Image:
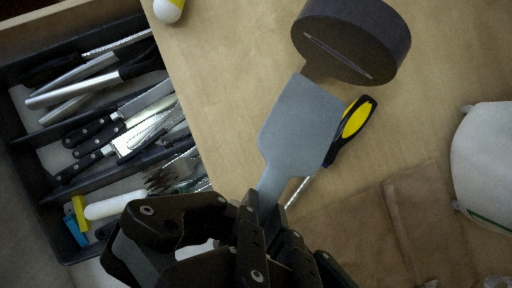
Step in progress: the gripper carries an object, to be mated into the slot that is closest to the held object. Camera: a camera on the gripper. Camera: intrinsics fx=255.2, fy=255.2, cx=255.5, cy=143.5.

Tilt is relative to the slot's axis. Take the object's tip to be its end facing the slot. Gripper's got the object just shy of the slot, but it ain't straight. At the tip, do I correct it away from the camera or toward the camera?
Toward
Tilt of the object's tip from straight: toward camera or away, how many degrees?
Away, 10.6°
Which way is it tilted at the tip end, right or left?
left
